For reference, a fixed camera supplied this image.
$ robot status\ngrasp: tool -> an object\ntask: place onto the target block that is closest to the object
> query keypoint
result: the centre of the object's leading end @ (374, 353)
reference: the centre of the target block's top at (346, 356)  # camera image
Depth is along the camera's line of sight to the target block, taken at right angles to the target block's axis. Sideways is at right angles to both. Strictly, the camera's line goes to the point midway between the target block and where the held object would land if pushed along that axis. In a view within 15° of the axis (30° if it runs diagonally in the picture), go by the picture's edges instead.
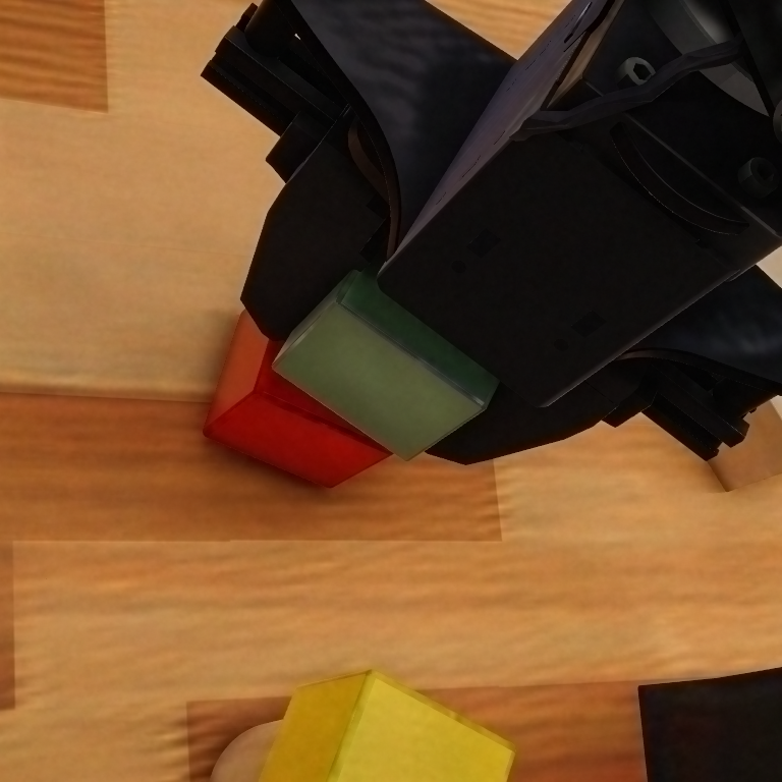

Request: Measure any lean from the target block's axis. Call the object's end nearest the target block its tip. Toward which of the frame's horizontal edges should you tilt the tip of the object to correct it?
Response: Toward the top edge
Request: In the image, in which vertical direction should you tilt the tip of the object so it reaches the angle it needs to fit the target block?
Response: Up
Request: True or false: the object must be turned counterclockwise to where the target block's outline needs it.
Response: True
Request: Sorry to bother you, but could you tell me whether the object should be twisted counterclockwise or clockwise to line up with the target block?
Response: Counterclockwise
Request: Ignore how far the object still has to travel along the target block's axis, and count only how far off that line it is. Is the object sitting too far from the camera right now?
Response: No
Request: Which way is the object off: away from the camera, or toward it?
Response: toward
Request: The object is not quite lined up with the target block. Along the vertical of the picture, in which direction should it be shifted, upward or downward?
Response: Upward
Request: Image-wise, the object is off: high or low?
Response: Low
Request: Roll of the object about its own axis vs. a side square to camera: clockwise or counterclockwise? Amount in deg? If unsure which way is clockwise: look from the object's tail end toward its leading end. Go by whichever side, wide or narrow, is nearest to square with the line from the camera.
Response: counterclockwise, 16 degrees
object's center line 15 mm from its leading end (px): (411, 320)
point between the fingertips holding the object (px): (370, 350)
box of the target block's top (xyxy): [254, 257, 431, 456]
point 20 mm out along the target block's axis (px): (394, 322)
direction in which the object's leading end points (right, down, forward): [-0.43, 0.34, 0.84]
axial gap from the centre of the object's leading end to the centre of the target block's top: 19 mm
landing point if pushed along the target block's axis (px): (328, 385)
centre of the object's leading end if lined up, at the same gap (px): (393, 323)
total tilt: 4 degrees
